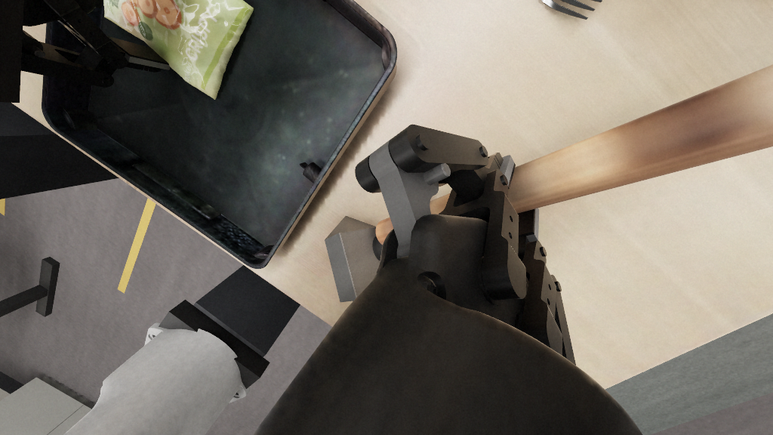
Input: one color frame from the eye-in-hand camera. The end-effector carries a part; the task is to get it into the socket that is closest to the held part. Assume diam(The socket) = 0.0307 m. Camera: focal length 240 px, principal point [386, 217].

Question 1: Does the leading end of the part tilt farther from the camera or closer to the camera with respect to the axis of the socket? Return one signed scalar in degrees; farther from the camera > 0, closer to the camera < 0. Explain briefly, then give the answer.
Leading end at [385, 233]
50 mm back along its center line: [423, 221]
If it were straight, that would be at [425, 218]
The difference has a component of 2.2 px closer to the camera
At about 0.68 px/mm, that's 2.2 / 0.68 = 3.2 mm
Its rear end leans asin(3.2 / 50) = 4° that way, so its leading end points farther from the camera
Final answer: +4
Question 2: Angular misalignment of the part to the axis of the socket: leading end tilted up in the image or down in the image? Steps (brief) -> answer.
Leading end at [385, 233]
50 mm back along its center line: [423, 221]
If it were straight, that would be at [425, 218]
The difference has a component of 2.2 px down in the image
At about 1.2 px/mm, that's 2.2 / 1.2 = 1.8 mm
Its rear end leans asin(1.8 / 50) = 2° that way, so its leading end points up in the image
Final answer: up
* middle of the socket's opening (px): [384, 248]
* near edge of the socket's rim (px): [373, 252]
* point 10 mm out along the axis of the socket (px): [391, 245]
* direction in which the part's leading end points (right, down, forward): [-0.64, 0.26, 0.72]
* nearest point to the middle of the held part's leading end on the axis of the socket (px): [388, 246]
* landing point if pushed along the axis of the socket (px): [381, 235]
